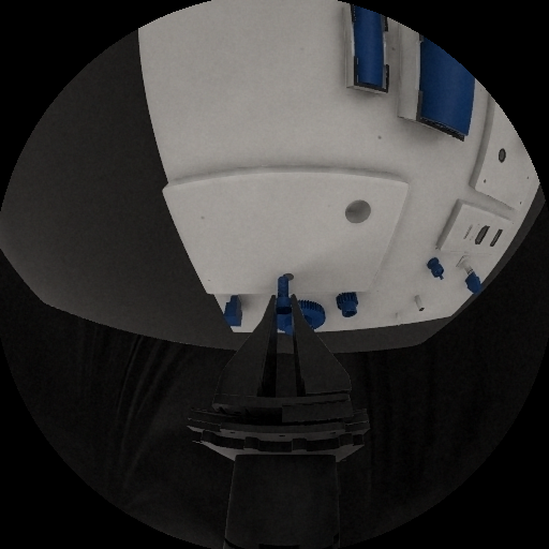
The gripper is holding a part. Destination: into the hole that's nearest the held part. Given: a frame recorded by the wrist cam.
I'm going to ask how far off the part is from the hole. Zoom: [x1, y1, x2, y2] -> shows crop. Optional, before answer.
[220, 230, 330, 340]
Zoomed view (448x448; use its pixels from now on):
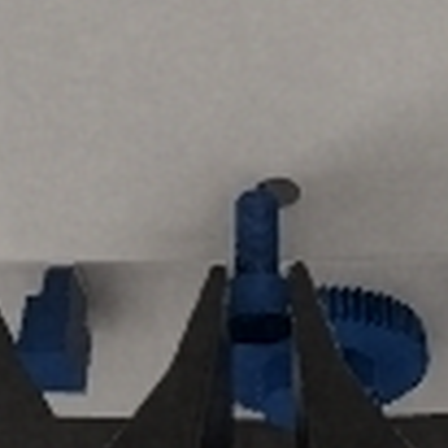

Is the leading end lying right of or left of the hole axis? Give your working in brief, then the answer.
Leading end at (257, 201), hole at (276, 193)
Gap along the axis ≈ 0.6 mm
Pushed straight in, it lands at (257, 199)
Its miss has a component of 19.7 px left
Scale that way ≈ 5.12 px/mm
Offset = 19.7 / 5.12 = 3.8 mm
So: left

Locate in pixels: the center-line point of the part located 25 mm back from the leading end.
(258, 312)

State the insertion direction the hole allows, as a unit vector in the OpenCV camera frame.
[0.02, -0.75, 0.66]

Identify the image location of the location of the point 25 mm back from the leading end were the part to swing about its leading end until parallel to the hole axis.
(257, 309)
